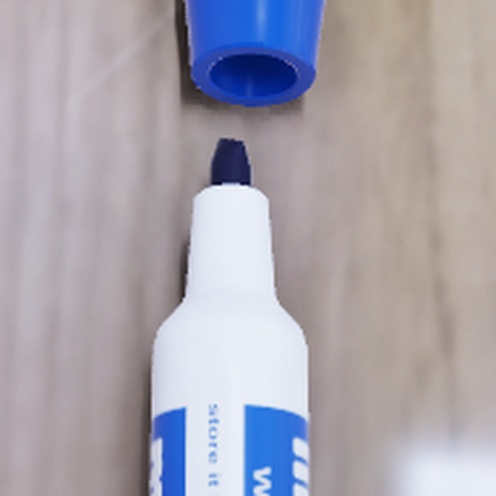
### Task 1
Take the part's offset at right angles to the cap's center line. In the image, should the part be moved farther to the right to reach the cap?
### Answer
Yes

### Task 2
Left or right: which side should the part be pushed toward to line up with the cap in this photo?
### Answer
right
